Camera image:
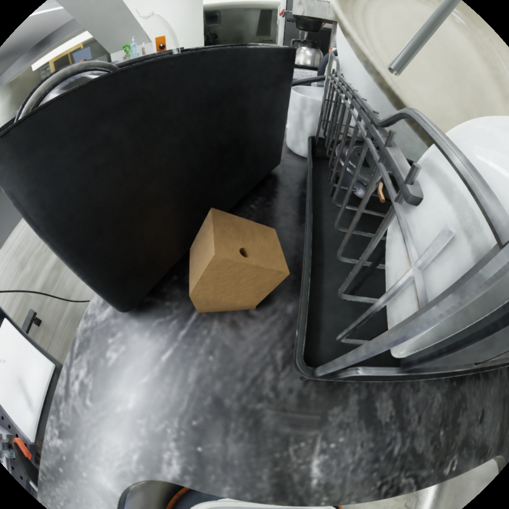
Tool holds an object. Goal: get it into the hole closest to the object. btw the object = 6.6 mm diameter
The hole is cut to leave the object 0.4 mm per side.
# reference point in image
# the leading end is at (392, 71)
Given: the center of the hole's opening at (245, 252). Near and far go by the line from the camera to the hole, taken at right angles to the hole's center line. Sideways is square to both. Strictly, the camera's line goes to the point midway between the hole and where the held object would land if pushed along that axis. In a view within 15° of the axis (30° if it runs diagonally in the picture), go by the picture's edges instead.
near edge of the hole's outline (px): (242, 255)
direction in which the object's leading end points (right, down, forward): [-0.53, 0.64, 0.56]
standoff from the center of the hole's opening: 0.123 m
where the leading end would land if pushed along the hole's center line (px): (248, 253)
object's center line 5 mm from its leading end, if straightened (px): (398, 64)
